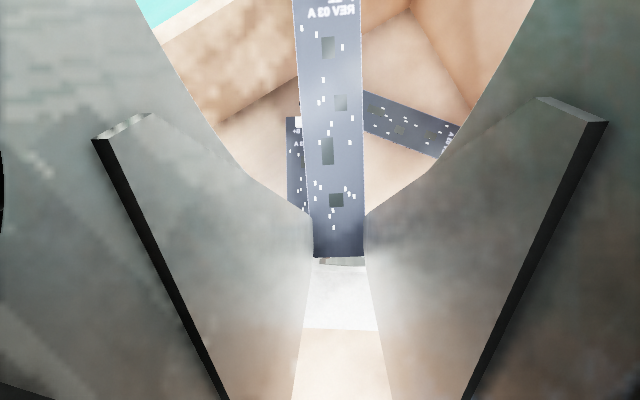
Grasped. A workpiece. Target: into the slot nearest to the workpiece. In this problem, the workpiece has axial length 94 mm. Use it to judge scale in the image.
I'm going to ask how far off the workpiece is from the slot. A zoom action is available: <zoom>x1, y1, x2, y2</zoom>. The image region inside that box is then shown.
<zoom>240, 40, 480, 280</zoom>
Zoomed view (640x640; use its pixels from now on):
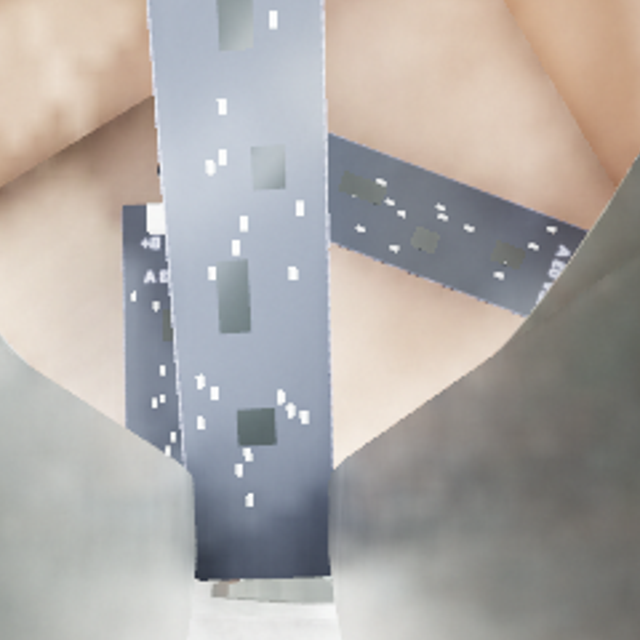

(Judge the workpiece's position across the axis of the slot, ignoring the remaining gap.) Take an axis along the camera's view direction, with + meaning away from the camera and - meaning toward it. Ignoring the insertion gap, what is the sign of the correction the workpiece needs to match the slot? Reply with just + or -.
+

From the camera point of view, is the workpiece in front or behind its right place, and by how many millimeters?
In front, 2 mm

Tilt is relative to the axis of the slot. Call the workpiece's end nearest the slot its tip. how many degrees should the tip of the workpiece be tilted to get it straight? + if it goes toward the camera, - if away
-2°
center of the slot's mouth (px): (314, 590)
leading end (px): (264, 577)
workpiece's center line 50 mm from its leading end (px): (246, 204)
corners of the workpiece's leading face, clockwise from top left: (193, 578), (336, 573), (336, 577), (193, 581)
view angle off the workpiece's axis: 63°
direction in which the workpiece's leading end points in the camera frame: [0.06, 0.96, 0.29]
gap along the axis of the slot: 3 mm
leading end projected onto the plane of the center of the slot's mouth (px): (263, 594)
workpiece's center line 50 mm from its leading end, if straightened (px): (275, 204)
